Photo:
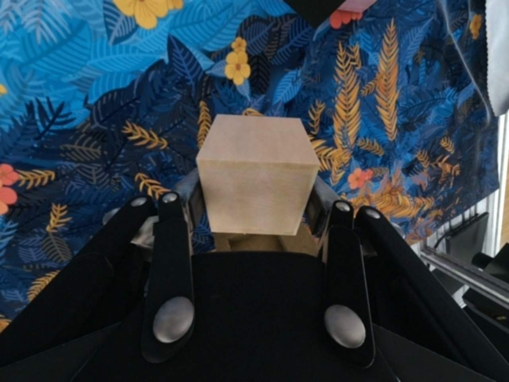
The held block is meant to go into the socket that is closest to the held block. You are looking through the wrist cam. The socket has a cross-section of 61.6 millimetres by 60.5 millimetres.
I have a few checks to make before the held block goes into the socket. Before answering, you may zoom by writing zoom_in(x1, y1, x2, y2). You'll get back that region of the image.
zoom_in(140, 90, 370, 320)
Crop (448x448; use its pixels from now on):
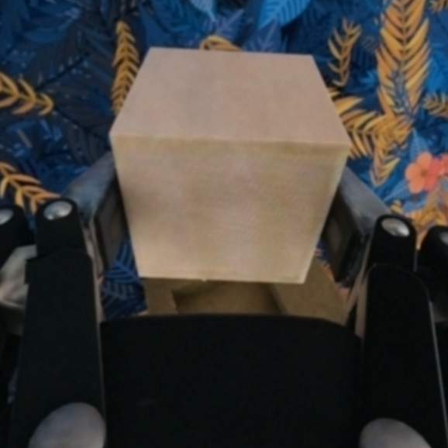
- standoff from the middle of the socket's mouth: 82 mm
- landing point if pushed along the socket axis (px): (233, 315)

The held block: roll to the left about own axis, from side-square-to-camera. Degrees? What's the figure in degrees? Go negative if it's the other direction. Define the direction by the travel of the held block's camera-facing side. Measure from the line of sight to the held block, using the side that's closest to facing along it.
-1

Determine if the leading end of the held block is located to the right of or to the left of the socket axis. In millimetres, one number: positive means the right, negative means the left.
1

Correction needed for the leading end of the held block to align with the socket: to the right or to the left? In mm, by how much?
left, 1 mm

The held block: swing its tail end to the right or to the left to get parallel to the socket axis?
left

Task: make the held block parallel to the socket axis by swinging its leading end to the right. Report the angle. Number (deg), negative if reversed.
7
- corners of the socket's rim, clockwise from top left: (170, 290), (261, 260), (306, 347), (195, 390)

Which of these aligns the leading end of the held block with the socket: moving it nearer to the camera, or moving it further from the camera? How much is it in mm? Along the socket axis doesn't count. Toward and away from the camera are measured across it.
nearer, 1 mm
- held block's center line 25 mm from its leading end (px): (225, 175)
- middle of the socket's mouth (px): (232, 316)
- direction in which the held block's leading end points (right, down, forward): [-0.04, 0.74, 0.68]

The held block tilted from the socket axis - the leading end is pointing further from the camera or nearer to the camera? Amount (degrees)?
nearer, 1 deg
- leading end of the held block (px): (222, 221)

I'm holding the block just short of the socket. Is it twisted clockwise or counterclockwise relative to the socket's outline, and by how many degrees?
Clockwise, 20 degrees.
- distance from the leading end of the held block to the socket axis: 1 mm
